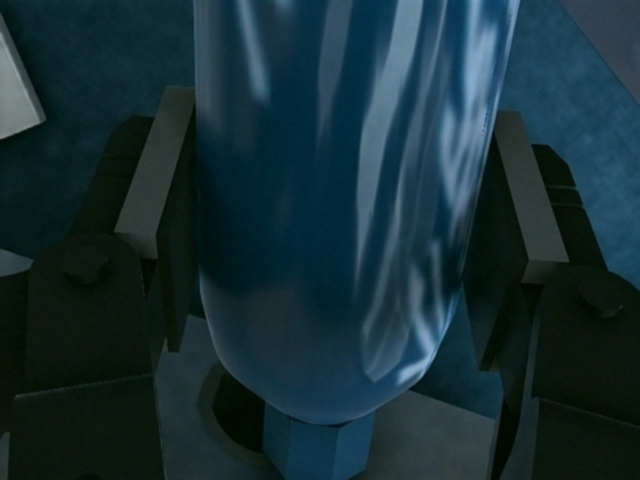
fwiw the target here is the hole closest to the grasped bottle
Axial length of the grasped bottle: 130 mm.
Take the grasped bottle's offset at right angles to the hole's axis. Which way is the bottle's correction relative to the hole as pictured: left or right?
Left
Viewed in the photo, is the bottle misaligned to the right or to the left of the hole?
Right
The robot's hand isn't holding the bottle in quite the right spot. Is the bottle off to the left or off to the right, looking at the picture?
It's off to the right.
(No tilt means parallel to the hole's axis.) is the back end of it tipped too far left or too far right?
left
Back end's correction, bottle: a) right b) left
a
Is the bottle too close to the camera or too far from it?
Too close
